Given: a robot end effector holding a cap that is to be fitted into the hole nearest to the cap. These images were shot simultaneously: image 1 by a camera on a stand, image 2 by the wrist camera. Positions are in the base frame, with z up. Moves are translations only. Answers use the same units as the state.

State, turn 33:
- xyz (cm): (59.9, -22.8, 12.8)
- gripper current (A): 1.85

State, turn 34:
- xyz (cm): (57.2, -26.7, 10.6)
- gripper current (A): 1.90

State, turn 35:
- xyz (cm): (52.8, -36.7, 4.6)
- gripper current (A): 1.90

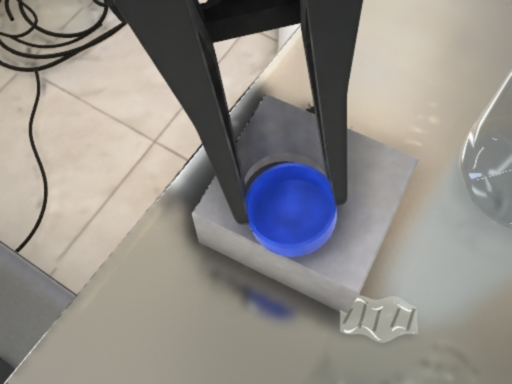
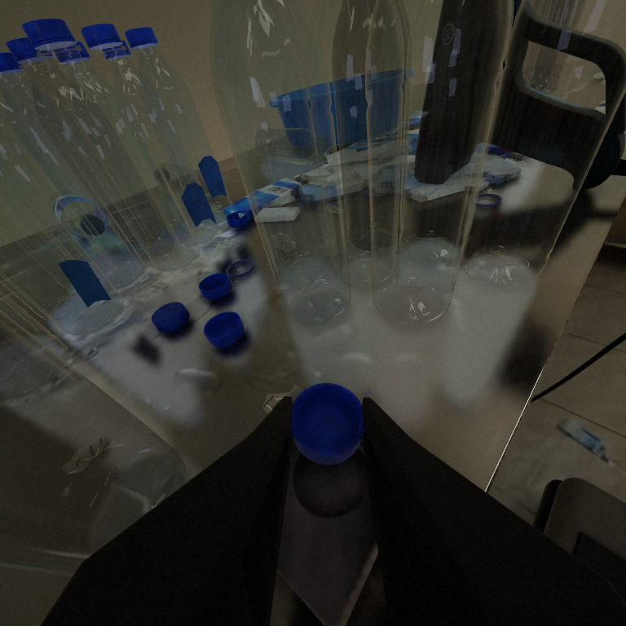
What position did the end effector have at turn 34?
(57.2, -26.7, 10.6)

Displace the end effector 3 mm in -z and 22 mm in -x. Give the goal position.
(50.6, -36.7, 4.3)

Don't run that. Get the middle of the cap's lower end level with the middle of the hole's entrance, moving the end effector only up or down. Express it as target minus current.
(0.0, 0.0, -0.8)
